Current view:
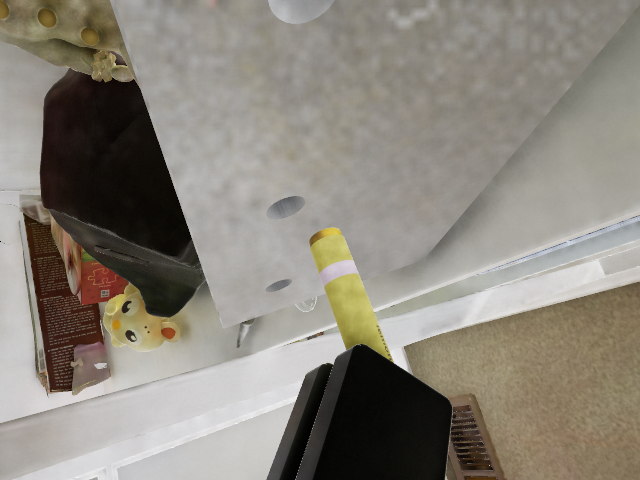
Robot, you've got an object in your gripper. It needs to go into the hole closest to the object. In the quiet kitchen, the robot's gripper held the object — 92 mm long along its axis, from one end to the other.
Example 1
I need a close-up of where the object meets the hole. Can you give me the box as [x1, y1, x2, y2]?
[160, 110, 430, 380]
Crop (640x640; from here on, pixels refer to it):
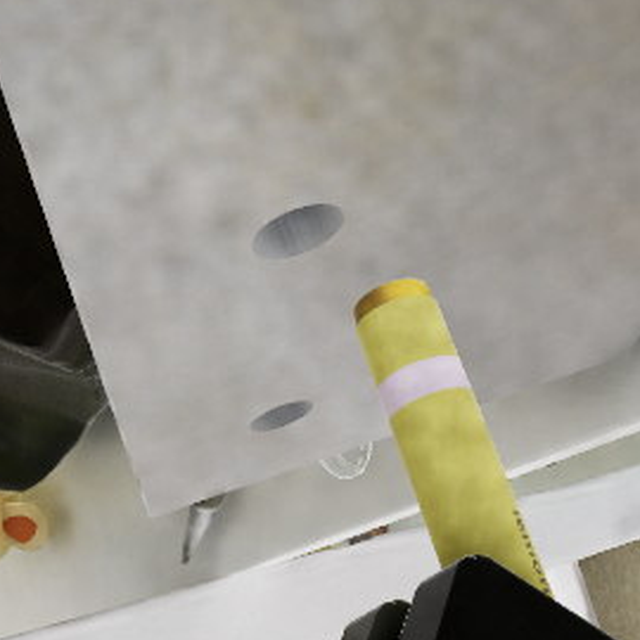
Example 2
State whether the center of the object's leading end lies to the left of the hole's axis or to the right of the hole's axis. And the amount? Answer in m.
Right, 0.0055 m
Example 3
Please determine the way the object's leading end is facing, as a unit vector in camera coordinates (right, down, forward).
[-0.32, -0.86, 0.39]
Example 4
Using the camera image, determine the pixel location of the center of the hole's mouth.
(298, 232)
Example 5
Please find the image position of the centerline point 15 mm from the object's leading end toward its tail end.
(445, 447)
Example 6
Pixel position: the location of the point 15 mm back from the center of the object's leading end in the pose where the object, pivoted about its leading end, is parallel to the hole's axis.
(452, 446)
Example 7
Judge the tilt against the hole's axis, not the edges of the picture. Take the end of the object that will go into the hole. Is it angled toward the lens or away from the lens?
Away from the lens
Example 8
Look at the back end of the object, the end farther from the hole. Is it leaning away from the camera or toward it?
Toward it
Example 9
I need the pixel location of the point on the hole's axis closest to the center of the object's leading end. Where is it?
(333, 319)
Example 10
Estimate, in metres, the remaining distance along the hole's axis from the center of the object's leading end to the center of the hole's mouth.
0.0095 m
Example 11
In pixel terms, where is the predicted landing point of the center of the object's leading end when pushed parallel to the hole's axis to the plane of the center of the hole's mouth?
(352, 211)
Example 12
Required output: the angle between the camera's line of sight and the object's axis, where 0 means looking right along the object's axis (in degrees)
67°
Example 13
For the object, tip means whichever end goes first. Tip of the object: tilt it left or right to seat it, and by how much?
Left by 2°
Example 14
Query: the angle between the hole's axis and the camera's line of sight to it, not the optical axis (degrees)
64°
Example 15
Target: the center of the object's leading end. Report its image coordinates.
(388, 297)
